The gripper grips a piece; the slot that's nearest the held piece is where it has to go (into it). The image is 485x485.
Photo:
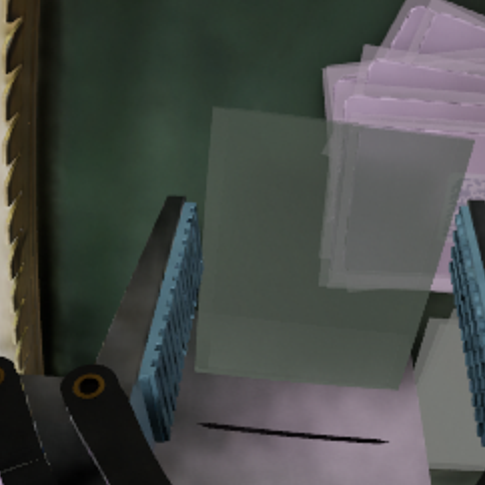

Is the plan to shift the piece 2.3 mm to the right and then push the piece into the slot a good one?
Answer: No. Tilt the piece's tail end 2° further from the camera, pivoting on its leading end. Then make that move, and push it straight in.
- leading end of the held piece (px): (297, 382)
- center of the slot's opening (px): (294, 434)
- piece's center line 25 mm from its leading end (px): (308, 325)
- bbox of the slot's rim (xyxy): [197, 423, 389, 444]
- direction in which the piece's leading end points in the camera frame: [-0.15, 0.84, 0.52]
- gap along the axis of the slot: 25.0 mm
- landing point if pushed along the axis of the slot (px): (287, 433)
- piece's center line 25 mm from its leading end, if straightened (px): (309, 322)
